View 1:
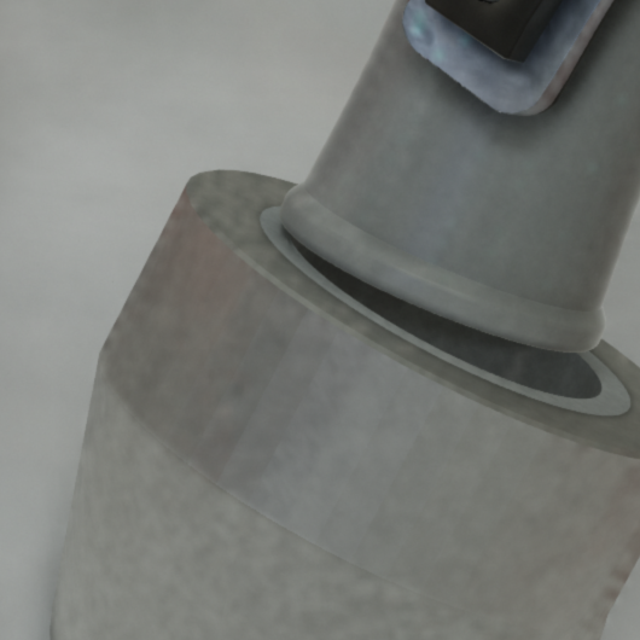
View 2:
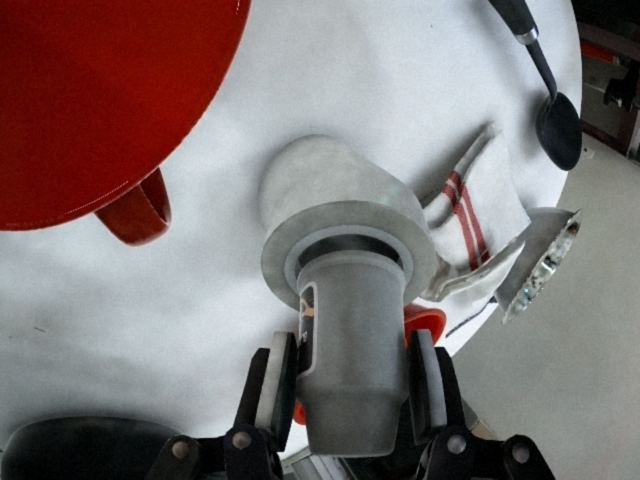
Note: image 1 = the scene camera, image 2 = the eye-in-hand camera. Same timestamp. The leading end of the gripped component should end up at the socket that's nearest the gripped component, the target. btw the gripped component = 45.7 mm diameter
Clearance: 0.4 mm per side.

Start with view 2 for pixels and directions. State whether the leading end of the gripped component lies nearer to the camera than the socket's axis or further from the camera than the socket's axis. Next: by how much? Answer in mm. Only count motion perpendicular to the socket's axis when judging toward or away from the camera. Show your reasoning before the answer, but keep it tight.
View 2: leading end at [351, 282], socket at [349, 274]
View 1: leading end at [435, 284], socket at [446, 309]
Let g be the gap along the axis, d the offset away from view 2's camera, and s the offset to the right in view 2
s ≈ 0.8 mm
In view 2 it looks 3.4 mm out along the axis: 0.75 g + 0.66 d = 3.4
In view 1 it looks -2.7 mm across the axis (right is positive): -0.95 d - 0.32 s = -2.7
Solving: g = 2.3 mm, d = 2.6 mm
=> further, 2.6 mm
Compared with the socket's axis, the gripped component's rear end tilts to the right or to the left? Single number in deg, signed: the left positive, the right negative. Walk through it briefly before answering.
Leading end at [351, 282]
50 mm back along its center line: [353, 398]
If it were straight, that would be at [353, 395]
The difference has a component of 0.4 px to the left
At about 2.95 px/mm, that's 0.4 / 2.95 = 0.1 mm
Its rear end leans asin(0.1 / 50) = 0° that way
=> 0
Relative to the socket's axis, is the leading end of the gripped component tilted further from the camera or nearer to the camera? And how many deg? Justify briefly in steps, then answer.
If it were straight, the gripped component would be seen about 50° from end-on
It's seen about 55° from end-on
Its rear end leans 55 - 50 = 5° further from the camera, so its leading end points nearer to the camera
=> nearer, 5°
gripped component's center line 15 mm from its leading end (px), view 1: [480, 180]
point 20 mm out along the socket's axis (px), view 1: [516, 176]
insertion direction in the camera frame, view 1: [-0.46, 0.87, 0.19]
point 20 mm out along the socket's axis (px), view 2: [350, 313]
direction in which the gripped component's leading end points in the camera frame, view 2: [0.04, -0.73, 0.68]
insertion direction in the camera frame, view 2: [0.04, -0.67, 0.74]
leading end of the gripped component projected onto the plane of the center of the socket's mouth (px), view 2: [351, 278]
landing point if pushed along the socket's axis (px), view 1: [428, 299]
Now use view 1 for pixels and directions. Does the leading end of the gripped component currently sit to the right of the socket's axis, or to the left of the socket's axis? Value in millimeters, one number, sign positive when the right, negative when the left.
-2.7
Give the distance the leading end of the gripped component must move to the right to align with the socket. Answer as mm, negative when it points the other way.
2.7
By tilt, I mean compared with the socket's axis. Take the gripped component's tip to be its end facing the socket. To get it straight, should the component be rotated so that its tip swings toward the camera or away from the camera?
Away from the camera
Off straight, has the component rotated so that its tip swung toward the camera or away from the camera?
Toward the camera
